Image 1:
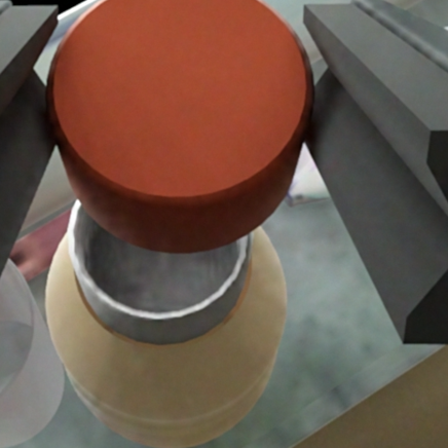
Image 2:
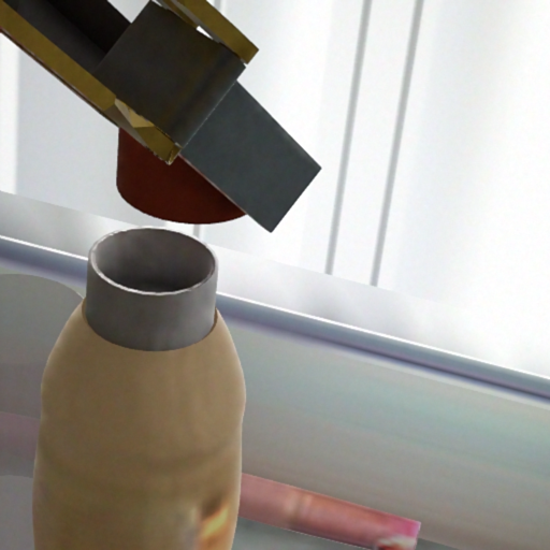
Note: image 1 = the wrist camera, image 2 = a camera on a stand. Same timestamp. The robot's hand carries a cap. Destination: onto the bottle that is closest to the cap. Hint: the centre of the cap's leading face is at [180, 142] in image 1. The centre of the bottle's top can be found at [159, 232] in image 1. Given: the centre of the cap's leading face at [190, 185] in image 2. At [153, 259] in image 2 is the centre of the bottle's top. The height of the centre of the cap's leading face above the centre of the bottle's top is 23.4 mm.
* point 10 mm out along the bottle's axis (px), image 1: [158, 213]
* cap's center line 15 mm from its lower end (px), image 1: [178, 98]
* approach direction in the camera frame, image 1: [0.05, 0.38, 0.92]
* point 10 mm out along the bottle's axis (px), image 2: [156, 229]
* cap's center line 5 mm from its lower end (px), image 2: [192, 169]
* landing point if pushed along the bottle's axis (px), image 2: [184, 258]
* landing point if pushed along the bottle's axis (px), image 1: [180, 196]
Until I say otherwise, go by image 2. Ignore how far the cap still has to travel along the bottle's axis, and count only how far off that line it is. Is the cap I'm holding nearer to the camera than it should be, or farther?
It's farther than it should be.
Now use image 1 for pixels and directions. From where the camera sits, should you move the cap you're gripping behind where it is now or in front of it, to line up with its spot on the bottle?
In front
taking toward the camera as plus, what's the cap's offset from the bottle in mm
-7 mm
